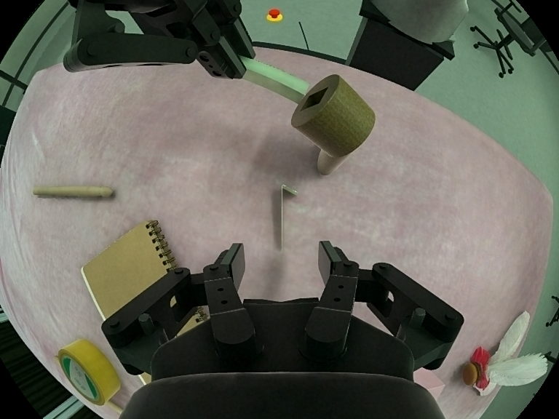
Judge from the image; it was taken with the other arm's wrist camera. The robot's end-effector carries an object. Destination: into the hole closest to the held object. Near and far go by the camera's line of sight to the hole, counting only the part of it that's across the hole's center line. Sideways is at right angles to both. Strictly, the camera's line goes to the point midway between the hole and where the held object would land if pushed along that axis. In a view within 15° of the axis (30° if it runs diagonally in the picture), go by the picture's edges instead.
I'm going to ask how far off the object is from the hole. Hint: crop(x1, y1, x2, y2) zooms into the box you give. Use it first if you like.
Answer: crop(230, 10, 360, 140)
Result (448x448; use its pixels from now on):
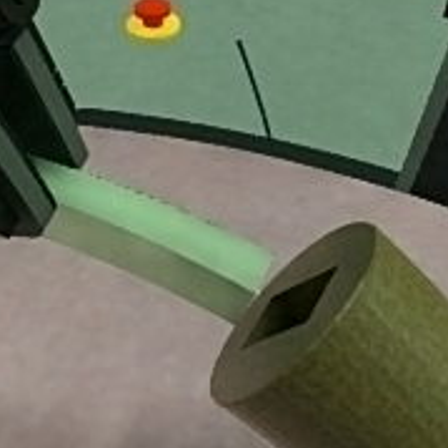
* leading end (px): [254, 291]
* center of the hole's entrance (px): [287, 308]
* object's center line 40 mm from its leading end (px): [75, 216]
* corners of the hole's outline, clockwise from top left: [271, 297], [339, 264], [307, 322], [240, 350]
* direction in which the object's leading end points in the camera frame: [0.91, 0.37, 0.17]
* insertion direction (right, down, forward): [0.78, 0.43, 0.45]
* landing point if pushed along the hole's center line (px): [275, 309]
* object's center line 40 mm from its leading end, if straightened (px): [96, 174]

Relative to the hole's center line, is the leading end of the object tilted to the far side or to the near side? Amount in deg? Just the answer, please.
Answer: near side, 11 degrees

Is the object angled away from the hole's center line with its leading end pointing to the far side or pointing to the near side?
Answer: near side

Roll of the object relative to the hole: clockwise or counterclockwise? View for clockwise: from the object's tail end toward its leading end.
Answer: clockwise

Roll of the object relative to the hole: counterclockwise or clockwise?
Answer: clockwise

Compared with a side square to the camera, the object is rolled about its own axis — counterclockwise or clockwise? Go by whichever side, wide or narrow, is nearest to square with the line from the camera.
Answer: counterclockwise

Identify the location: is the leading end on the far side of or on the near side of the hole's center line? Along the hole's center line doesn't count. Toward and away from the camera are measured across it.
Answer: far side

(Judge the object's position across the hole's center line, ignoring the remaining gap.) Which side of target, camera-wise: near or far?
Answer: Far.

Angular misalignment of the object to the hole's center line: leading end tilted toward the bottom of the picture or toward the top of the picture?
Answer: up

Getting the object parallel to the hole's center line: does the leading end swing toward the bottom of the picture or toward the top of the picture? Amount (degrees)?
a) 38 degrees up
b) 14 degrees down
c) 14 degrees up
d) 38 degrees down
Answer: b
